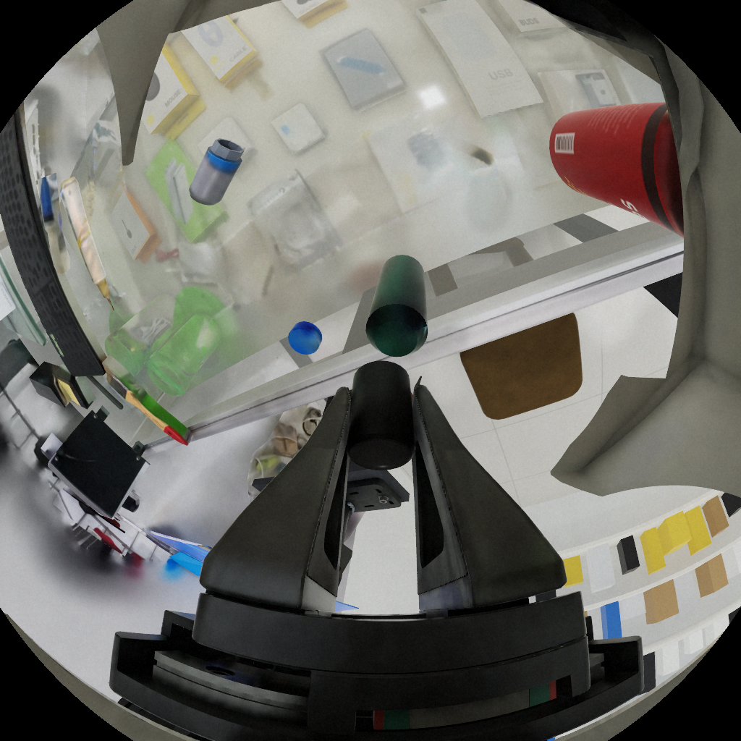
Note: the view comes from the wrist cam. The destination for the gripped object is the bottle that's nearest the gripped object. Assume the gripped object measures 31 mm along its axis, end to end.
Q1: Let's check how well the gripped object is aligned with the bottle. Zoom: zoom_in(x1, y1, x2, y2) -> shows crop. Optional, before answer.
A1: zoom_in(300, 280, 510, 490)
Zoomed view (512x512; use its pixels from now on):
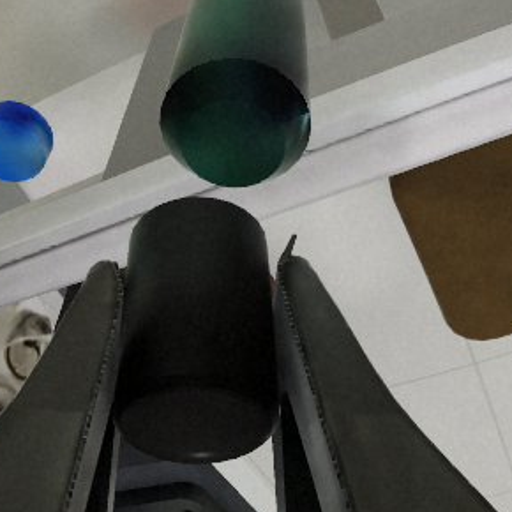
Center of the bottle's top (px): (232, 145)
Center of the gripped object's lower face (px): (198, 248)
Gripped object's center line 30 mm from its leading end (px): (196, 419)
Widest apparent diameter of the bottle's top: 113 px
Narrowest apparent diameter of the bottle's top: 93 px
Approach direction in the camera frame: [0.13, -0.64, 0.76]
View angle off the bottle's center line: 34°
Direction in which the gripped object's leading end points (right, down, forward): [0.03, -0.68, 0.73]
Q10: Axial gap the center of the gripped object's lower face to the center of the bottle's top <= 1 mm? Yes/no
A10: No
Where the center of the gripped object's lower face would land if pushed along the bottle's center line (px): (213, 146)
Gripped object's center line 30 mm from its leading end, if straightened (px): (172, 410)
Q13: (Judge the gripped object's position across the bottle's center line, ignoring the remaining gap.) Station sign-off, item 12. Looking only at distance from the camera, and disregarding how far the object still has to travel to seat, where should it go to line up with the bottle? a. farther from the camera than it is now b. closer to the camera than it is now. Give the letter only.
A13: b
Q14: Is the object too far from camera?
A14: Yes
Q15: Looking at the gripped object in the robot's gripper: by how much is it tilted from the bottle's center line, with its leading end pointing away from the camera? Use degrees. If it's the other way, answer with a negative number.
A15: -3
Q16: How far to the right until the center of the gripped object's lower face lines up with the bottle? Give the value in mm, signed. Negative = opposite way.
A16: 3.4
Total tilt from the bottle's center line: 6°
